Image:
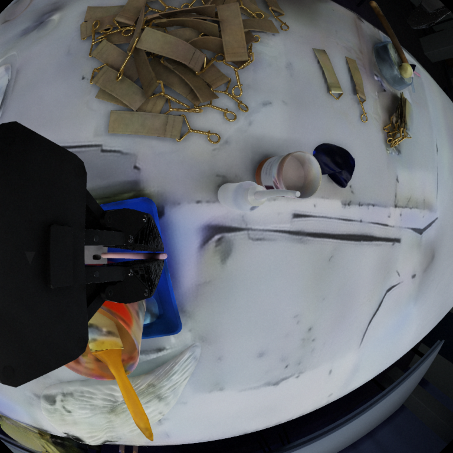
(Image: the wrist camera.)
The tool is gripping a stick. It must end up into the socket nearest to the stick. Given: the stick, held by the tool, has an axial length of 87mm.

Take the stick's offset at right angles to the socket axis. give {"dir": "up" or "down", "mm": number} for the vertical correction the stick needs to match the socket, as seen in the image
{"dir": "down", "mm": 3}
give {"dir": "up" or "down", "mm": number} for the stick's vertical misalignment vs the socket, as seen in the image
{"dir": "up", "mm": 3}
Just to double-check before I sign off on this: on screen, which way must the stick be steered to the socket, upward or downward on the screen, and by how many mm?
Downward, 3 mm
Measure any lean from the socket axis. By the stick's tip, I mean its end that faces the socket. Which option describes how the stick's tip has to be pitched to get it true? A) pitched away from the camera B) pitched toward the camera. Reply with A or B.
B
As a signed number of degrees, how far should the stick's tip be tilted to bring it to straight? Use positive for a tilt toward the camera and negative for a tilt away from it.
+3°
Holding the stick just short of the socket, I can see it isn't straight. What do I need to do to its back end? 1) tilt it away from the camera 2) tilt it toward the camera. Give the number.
1
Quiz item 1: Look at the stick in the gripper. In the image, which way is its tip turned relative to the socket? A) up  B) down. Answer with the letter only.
B
